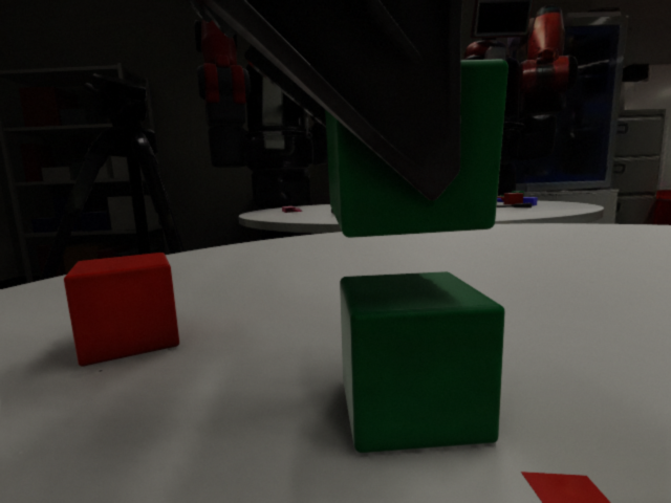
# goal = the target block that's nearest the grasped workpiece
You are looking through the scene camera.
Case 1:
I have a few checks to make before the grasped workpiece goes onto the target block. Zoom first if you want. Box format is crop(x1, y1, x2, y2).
crop(270, 120, 590, 440)
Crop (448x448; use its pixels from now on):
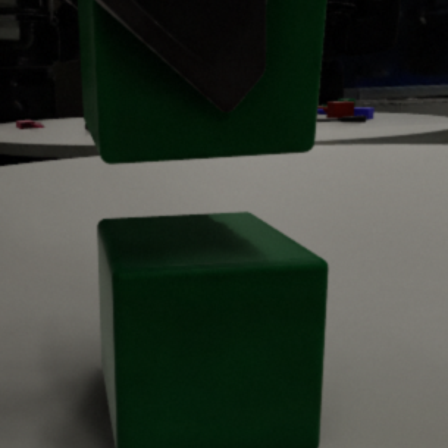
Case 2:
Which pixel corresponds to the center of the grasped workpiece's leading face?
(182, 136)
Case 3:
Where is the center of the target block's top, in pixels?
(194, 234)
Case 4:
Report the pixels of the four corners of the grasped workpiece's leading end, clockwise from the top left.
(84, 124), (238, 115), (316, 154), (101, 167)
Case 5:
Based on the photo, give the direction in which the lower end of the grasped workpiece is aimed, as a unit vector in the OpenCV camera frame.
[0.04, 0.95, 0.31]
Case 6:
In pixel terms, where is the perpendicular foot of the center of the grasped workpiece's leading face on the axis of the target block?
(194, 138)
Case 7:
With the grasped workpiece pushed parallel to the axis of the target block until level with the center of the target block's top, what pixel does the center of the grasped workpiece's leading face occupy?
(183, 230)
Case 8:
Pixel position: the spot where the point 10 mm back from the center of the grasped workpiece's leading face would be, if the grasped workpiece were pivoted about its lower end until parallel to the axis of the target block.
(182, 99)
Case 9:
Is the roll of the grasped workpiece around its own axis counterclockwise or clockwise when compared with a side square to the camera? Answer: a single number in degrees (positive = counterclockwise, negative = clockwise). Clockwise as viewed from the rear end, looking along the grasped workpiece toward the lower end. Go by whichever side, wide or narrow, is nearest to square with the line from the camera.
15
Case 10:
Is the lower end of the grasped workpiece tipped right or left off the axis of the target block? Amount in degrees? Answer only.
left, 1°
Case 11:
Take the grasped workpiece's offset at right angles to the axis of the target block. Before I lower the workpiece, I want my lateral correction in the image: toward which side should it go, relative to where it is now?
The right.
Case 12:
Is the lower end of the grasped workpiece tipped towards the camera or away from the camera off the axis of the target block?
away
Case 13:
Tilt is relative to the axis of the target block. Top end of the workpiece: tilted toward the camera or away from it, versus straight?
Toward
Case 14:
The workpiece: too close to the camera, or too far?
Too far
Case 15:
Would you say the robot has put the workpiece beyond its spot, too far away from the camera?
Yes
